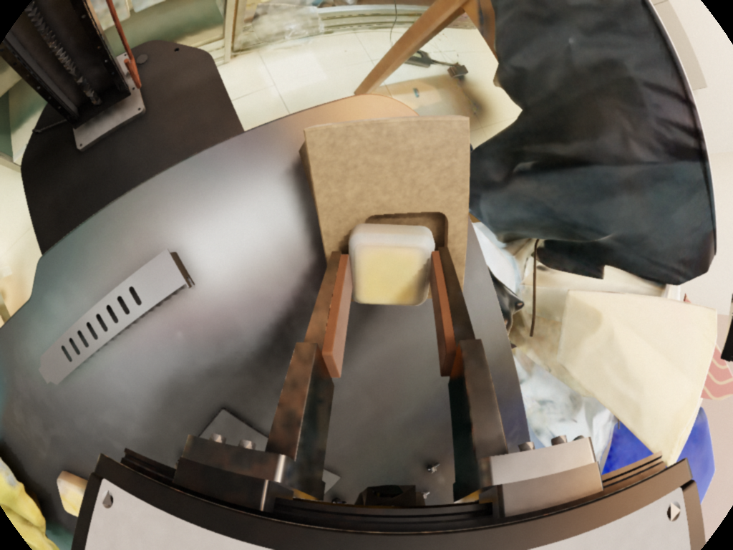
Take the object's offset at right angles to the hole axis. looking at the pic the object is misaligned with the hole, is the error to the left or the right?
to the left
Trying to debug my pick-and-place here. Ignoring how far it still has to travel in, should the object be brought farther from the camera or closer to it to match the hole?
Closer
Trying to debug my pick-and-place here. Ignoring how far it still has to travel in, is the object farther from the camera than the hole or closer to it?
Farther
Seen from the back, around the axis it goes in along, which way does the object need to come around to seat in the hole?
Counterclockwise
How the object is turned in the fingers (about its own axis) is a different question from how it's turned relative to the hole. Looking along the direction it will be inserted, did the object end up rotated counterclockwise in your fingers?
No
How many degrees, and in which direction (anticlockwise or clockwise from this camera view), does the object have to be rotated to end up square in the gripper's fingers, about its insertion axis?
5.6°, anticlockwise
